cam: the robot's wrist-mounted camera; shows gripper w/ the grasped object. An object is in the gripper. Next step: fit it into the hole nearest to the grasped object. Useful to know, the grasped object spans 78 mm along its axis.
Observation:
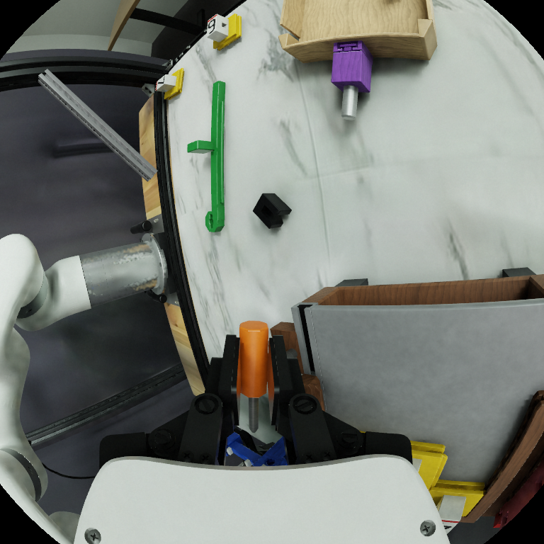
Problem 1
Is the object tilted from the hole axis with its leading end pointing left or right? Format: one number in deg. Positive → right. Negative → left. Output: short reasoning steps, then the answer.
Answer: Leading end at (253, 431)
50 mm back along its center line: (253, 370)
If it were straight, that would be at (232, 371)
The difference has a component of 20.2 px right
At about 1.77 px/mm, that's 20.2 / 1.77 = 11.4 mm
Its rear end leans asin(11.4 / 50) = 13° that way, so its leading end points left
So: -13

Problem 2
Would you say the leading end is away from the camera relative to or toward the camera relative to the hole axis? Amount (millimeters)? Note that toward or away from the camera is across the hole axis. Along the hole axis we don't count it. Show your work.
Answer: Leading end at (253, 431), hole at (270, 461)
Gap along the axis ≈ 39.0 mm
Pushed straight in, it lands at (266, 463)
Its miss has a component of 0.9 px toward the camera
Scale that way ≈ 0.96 px/mm
Offset = 0.9 / 0.96 = 0.9 mm
So: 0.9 mm toward
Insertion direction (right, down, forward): [0.20, 0.97, 0.14]
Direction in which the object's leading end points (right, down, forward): [-0.03, 0.99, 0.13]
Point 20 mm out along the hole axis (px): (264, 446)
